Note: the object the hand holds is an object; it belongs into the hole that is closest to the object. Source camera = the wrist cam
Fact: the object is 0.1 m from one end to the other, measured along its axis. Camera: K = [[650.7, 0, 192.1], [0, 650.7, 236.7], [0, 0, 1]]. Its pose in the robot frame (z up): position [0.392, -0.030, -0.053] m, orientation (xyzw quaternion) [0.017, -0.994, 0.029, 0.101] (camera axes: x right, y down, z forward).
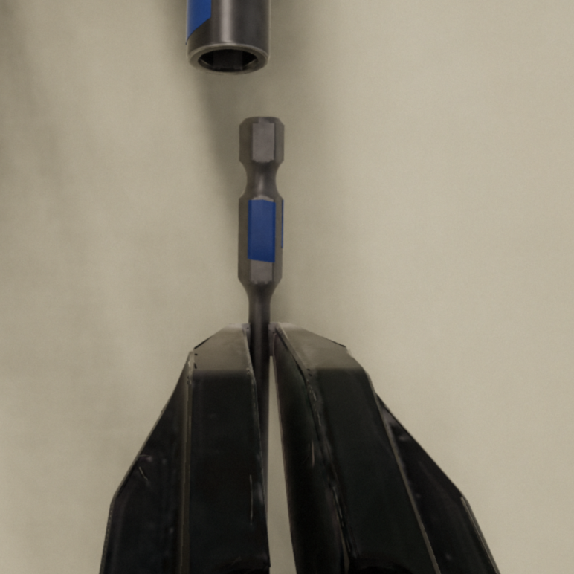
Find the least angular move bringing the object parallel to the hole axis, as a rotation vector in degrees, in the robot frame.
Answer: [10, 0, -3]

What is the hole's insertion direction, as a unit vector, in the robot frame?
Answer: [0.00, -1.00, -0.04]

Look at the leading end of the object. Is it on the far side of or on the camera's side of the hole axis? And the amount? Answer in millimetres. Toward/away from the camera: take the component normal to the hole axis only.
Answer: far side, 23 mm

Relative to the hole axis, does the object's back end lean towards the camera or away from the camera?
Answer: away

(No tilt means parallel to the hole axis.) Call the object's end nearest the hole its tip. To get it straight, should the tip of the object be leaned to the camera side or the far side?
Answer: Lean it 10.7° to the far side.

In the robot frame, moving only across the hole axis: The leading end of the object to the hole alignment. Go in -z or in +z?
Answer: +z

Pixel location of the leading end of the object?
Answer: (261, 118)

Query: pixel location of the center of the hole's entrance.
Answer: (228, 61)

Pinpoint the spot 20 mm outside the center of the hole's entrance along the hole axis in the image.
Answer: (225, 221)

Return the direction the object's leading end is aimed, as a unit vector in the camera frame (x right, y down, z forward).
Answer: [0.00, -1.00, -0.08]

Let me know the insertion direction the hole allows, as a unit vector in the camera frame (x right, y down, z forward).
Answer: [0.02, -0.99, 0.10]

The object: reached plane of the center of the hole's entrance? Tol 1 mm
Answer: yes

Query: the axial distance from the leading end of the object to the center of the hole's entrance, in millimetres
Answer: 0 mm

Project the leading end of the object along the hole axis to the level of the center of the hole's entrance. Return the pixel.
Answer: (261, 115)

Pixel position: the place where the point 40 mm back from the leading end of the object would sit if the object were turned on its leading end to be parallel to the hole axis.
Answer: (259, 375)
